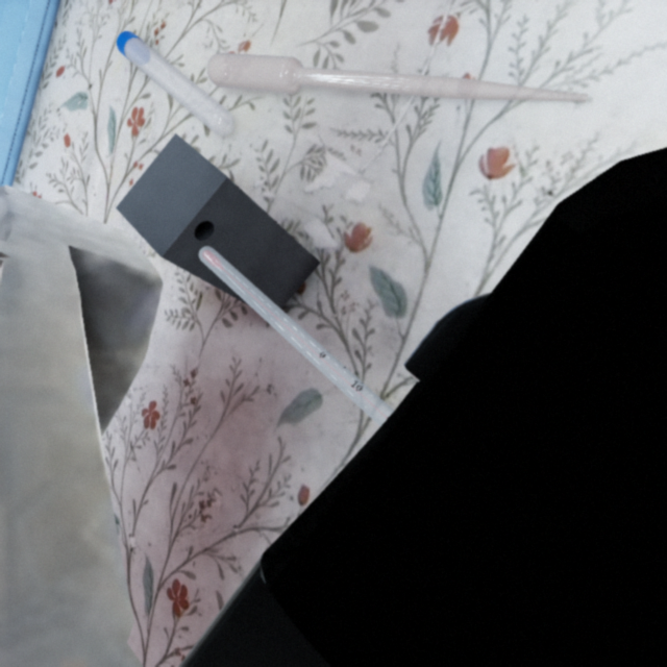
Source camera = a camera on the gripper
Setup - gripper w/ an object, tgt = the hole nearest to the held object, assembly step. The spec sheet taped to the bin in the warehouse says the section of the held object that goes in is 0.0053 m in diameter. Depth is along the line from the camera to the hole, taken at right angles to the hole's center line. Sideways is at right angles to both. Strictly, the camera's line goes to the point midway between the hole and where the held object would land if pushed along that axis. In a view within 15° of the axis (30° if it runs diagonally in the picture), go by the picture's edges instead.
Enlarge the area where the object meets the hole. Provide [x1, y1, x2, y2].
[160, 220, 270, 330]
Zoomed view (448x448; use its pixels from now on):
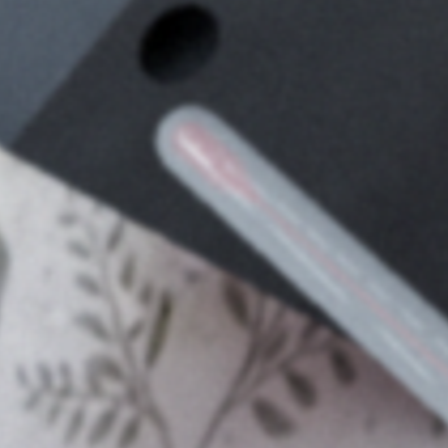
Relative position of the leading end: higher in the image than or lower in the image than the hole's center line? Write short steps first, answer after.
Leading end at (172, 123), hole at (179, 44)
Gap along the axis ≈ 3.4 mm
Pushed straight in, it lands at (147, 99)
Its miss has a component of 61.7 px toward the bottom of the picture
Scale that way ≈ 13.17 px/mm
Offset = 61.7 / 13.17 = 4.7 mm
Final answer: Lower
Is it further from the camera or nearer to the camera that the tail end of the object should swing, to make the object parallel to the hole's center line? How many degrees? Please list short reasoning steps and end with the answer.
Leading end at (172, 123)
20 mm back along its center line: (338, 273)
If it were straight, that would be at (323, 272)
The difference has a component of 11.8 px further from the camera
At about 8.77 px/mm, that's 11.8 / 8.77 = 1.3 mm
Its tail end leans asin(1.3 / 20) = 4° that way, so its leading end points nearer to the camera
Final answer: 4° nearer
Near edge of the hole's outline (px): (155, 20)
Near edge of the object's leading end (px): (156, 109)
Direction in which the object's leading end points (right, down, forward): [-0.70, -0.60, 0.39]
